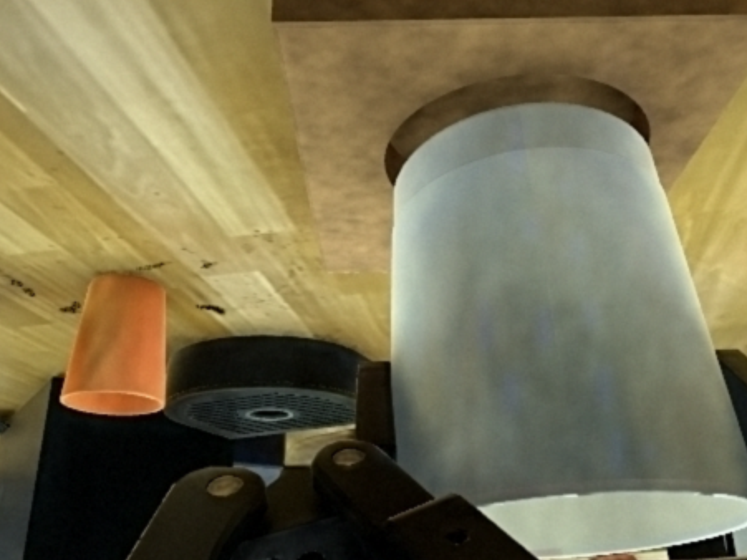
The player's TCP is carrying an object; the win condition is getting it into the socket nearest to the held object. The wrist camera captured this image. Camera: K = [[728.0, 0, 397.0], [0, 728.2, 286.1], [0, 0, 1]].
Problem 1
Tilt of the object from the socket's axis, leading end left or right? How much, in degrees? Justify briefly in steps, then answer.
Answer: Leading end at (519, 187)
50 mm back along its center line: (546, 373)
If it were straight, that would be at (540, 379)
The difference has a component of 6.9 px right
At about 4.58 px/mm, that's 6.9 / 4.58 = 1.5 mm
Its back end leans asin(1.5 / 50) = 2° that way, so its leading end points left
Answer: left, 2 deg
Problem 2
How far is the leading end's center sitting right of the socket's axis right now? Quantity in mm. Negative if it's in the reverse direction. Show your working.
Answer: Leading end at (519, 187), socket at (514, 159)
Gap along the axis ≈ 11.1 mm
Pushed straight in, it lands at (515, 149)
Its miss has a component of 2.5 px right
Scale that way ≈ 3.9 px/mm
Offset = 2.5 / 3.9 = 0.6 mm
Answer: 0.6
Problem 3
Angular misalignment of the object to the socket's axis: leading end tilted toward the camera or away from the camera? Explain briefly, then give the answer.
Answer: If it were straight, the object would be seen about 60° from end-on
It's seen about 55° from end-on
Its back end leans 60 - 55 = 5° toward the camera, so its leading end points away from the camera
Answer: away
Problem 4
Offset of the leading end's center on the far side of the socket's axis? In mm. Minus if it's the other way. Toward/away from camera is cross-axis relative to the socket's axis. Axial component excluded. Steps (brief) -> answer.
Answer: Leading end at (519, 187), socket at (514, 159)
Gap along the axis ≈ 11.1 mm
Pushed straight in, it lands at (515, 149)
Its miss has a component of 9.3 px toward the camera
Scale that way ≈ 2.09 px/mm
Offset = 9.3 / 2.09 = 4.4 mm
Answer: -4.4
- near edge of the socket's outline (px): (505, 76)
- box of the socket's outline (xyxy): [384, 73, 650, 221]
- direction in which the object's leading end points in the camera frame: [-0.04, -0.88, 0.47]
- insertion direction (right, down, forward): [-0.03, -0.92, 0.39]
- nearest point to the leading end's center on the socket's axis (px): (518, 196)
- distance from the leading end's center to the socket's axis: 4.5 mm
